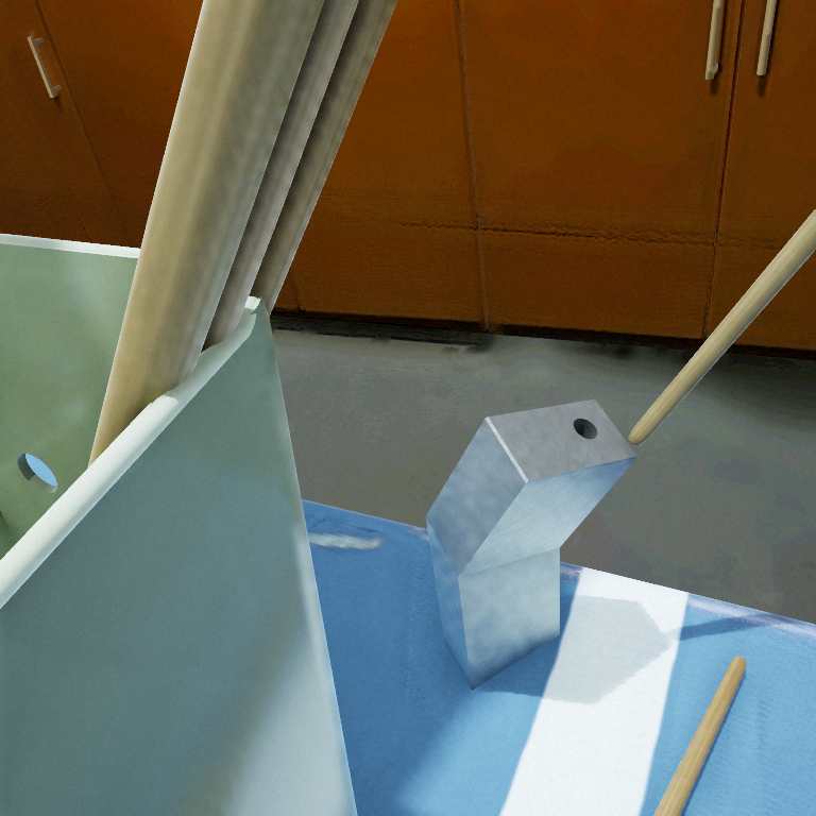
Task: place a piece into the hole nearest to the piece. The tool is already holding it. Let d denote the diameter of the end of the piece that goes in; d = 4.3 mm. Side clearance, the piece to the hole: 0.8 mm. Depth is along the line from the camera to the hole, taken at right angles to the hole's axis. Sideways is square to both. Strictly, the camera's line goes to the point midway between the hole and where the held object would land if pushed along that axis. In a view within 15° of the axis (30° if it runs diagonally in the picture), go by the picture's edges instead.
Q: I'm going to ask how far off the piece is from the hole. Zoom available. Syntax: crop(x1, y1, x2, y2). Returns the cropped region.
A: crop(520, 300, 750, 530)
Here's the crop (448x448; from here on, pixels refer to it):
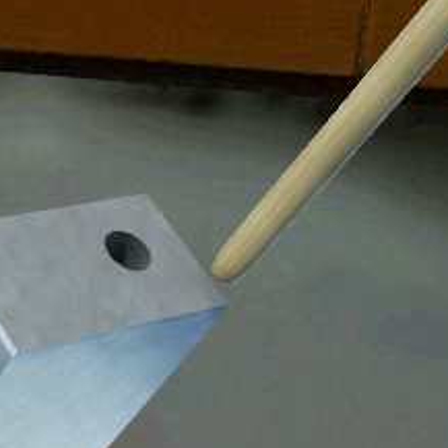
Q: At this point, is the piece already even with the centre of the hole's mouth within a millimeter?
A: Yes
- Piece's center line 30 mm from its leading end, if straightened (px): x=376, y=91
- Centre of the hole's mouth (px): x=128, y=250
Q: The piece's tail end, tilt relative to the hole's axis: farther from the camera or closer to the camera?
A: Farther
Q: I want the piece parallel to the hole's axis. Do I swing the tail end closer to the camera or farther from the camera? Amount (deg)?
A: Closer, 17 degrees
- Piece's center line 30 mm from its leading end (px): x=398, y=70
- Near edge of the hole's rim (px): x=117, y=263
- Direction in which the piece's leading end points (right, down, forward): [-0.49, 0.74, 0.46]
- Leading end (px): x=219, y=278
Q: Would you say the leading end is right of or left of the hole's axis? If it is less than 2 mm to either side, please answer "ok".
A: Right
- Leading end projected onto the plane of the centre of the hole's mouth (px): x=217, y=281
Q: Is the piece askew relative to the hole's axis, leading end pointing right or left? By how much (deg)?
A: Left, 1 degree
